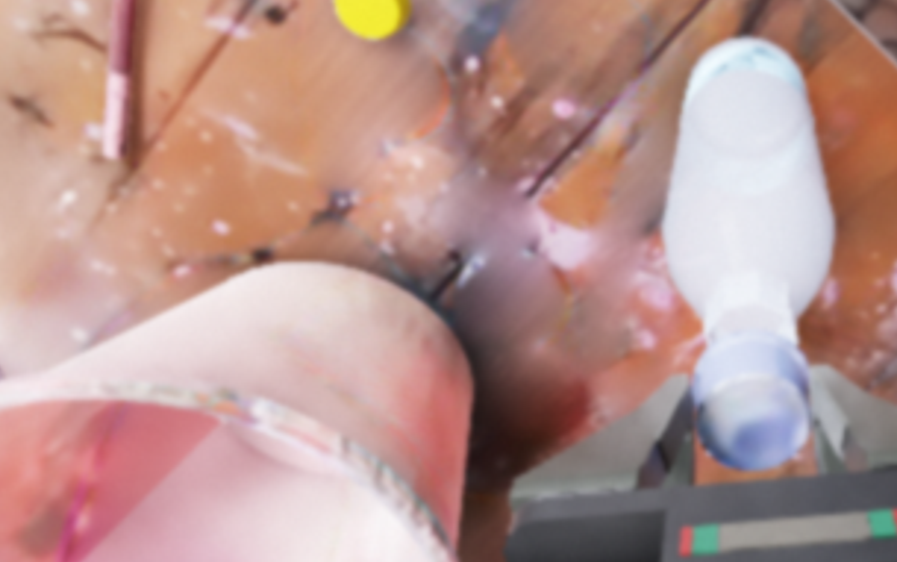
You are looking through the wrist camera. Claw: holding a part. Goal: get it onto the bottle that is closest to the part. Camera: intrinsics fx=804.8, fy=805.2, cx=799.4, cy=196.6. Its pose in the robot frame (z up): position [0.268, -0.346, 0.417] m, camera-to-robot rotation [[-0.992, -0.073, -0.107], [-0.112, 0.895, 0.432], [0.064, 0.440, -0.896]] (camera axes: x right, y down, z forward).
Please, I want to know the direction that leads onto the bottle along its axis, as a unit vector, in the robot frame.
[0.00, 0.00, -1.00]
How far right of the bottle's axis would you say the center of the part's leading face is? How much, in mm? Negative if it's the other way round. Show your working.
Leading end at [752, 381], bottle at [750, 338]
Gap along the axis ≈ 12.4 mm
Pushed straight on, it lands at [751, 354]
Its miss has a component of 0.6 px right
Scale that way ≈ 3.44 px/mm
Offset = 0.6 / 3.44 = 0.2 mm
So: +0.2
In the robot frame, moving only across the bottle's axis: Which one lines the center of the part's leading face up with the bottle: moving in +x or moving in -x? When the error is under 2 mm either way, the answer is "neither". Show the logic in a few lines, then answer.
Move right ≈ -0.2 mm, along [-1.00, -0.10, 0.00]
Move away from the camera ≈ -5.7 mm, along [-0.10, 1.00, 0.00]
x: -0.2 × -1.0 + -5.7 × -0.1 = 0.8 mm
So: neither
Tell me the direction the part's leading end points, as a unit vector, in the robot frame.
[0.01, 0.11, -0.99]
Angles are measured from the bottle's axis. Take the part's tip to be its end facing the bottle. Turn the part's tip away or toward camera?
toward
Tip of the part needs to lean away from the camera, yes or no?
No
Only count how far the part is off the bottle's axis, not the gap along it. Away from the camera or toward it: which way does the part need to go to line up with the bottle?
toward
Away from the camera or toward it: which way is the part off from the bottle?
away
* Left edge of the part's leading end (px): [692, 384]
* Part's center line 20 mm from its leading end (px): [754, 425]
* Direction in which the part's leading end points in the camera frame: [-0.08, -0.34, 0.94]
